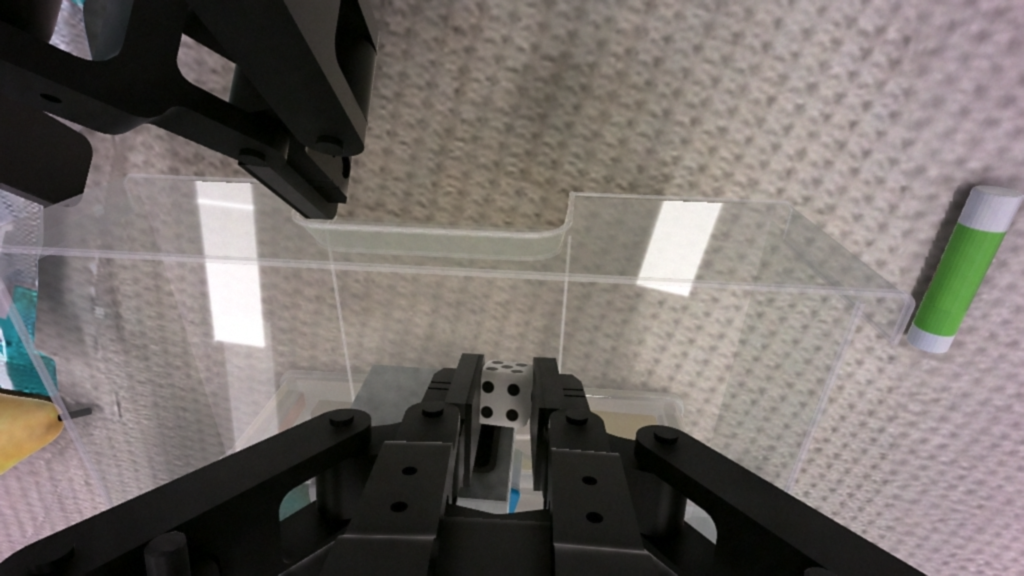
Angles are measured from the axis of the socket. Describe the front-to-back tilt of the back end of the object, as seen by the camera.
Leaning away from the camera
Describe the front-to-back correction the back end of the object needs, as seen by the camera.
Leaning toward the camera
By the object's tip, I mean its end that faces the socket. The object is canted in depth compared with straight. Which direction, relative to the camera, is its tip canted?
Toward the camera
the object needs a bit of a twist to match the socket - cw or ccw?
ccw
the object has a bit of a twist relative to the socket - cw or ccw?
cw
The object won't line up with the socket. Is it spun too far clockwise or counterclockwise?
It's spun 7.5° too far clockwise.
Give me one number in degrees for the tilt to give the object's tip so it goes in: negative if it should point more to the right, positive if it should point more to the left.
-2.4°
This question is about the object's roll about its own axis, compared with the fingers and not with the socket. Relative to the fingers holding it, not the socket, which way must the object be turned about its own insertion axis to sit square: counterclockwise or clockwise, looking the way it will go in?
Counterclockwise
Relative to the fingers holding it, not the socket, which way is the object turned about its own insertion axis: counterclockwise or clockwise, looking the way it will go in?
Clockwise
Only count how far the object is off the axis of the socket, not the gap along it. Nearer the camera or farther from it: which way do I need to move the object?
Nearer the camera.
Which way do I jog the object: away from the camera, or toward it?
toward
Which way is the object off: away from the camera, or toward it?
away
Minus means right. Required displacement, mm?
13.7 mm
